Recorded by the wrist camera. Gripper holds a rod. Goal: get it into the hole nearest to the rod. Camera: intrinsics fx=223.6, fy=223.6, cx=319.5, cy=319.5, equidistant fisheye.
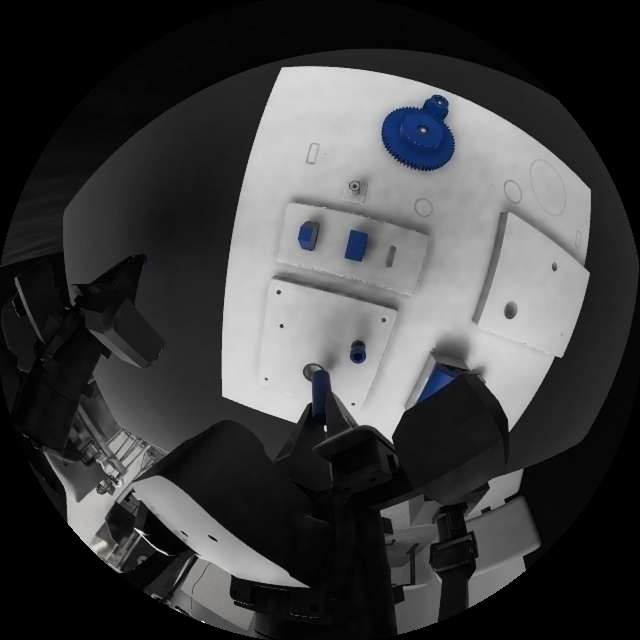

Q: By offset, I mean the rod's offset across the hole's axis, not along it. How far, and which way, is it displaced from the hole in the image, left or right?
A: 6.7 mm right
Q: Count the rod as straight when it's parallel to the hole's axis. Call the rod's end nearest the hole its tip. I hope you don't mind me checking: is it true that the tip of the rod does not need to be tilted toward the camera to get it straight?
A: Yes
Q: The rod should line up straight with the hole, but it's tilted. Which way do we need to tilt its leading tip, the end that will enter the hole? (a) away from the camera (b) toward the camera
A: a
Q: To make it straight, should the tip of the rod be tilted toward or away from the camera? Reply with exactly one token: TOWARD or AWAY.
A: AWAY
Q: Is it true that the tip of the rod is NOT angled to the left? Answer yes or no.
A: no
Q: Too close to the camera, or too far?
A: Too close.
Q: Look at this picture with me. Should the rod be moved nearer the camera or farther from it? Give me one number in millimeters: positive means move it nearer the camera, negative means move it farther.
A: -5.4 mm
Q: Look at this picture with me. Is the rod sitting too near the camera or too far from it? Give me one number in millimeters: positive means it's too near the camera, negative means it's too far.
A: +5.4 mm
